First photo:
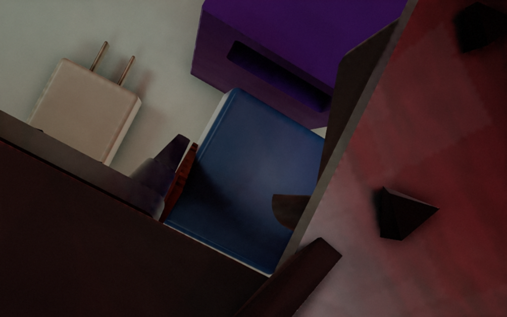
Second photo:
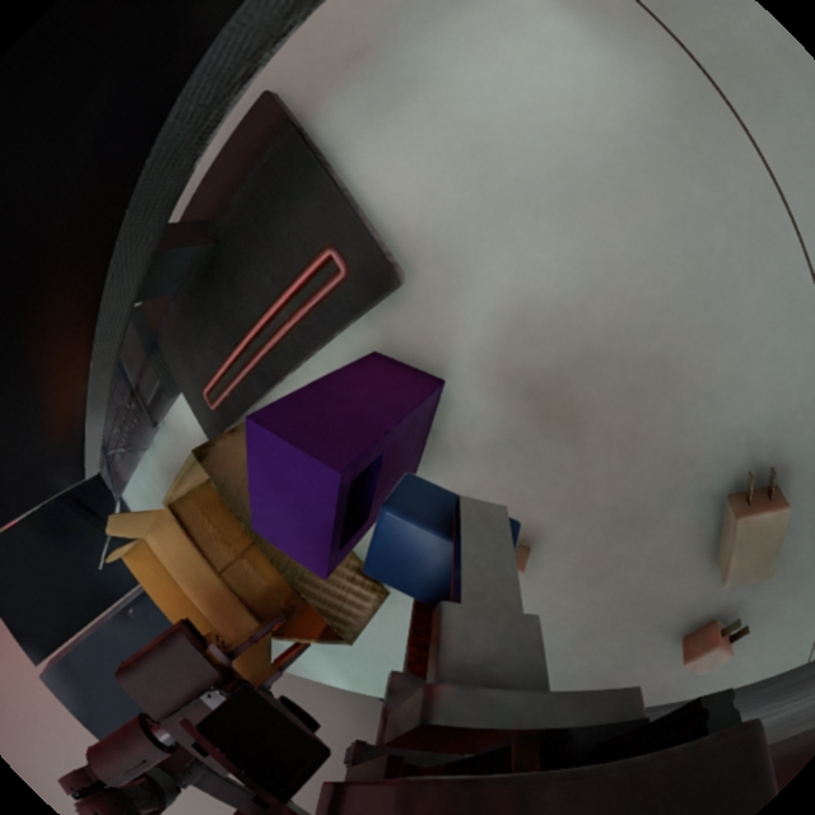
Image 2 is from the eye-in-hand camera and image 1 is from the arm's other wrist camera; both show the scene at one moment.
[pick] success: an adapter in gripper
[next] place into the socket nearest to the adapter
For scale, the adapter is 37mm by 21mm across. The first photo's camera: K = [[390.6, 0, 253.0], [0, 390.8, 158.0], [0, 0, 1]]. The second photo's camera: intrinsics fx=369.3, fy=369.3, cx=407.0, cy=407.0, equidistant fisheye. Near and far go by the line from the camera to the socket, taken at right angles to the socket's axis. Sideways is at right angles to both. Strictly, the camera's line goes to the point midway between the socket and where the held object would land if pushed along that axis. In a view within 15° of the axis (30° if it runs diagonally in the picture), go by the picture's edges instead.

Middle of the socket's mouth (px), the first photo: (282, 80)
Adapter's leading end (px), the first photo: (283, 115)
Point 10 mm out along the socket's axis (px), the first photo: (268, 107)
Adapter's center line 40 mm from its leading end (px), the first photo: (220, 229)
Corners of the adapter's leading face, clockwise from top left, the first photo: (229, 89), (239, 82), (343, 145), (318, 142)
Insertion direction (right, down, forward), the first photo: [0.46, -0.88, 0.08]
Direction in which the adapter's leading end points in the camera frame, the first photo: [0.48, -0.87, 0.03]
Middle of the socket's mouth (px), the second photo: (360, 504)
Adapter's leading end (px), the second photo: (379, 522)
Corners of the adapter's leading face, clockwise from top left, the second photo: (403, 469), (381, 536), (358, 569), (377, 502)
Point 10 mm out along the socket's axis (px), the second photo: (383, 516)
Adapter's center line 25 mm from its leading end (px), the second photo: (445, 553)
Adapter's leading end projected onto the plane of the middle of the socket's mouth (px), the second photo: (352, 506)
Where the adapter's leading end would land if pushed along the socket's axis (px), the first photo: (300, 83)
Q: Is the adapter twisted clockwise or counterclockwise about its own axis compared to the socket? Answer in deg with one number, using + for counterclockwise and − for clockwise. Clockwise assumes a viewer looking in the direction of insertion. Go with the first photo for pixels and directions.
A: -2
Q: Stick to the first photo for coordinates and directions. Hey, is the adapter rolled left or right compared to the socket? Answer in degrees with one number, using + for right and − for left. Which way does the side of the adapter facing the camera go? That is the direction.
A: +2
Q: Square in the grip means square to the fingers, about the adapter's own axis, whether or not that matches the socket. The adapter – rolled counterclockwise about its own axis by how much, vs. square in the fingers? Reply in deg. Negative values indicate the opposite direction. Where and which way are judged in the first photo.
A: -2
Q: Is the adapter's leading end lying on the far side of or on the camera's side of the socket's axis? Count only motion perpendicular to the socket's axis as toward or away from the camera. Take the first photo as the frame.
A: Camera's side
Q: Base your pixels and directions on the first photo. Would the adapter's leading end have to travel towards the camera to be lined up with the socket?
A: No
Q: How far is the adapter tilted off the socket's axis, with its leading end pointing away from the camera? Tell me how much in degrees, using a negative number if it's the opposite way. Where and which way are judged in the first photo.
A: -3
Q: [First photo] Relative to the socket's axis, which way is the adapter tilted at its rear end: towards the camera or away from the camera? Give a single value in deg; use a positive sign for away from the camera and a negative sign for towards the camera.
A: +3
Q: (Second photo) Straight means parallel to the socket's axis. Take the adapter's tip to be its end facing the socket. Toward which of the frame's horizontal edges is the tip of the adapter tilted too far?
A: Toward the bottom edge
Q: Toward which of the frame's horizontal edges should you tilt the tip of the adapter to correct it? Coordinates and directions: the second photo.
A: Toward the top edge
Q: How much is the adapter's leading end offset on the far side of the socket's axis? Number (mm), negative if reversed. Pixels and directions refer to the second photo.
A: -7.9
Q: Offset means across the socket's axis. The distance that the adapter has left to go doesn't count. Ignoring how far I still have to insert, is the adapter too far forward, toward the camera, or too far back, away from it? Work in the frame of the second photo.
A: It's too far forward.
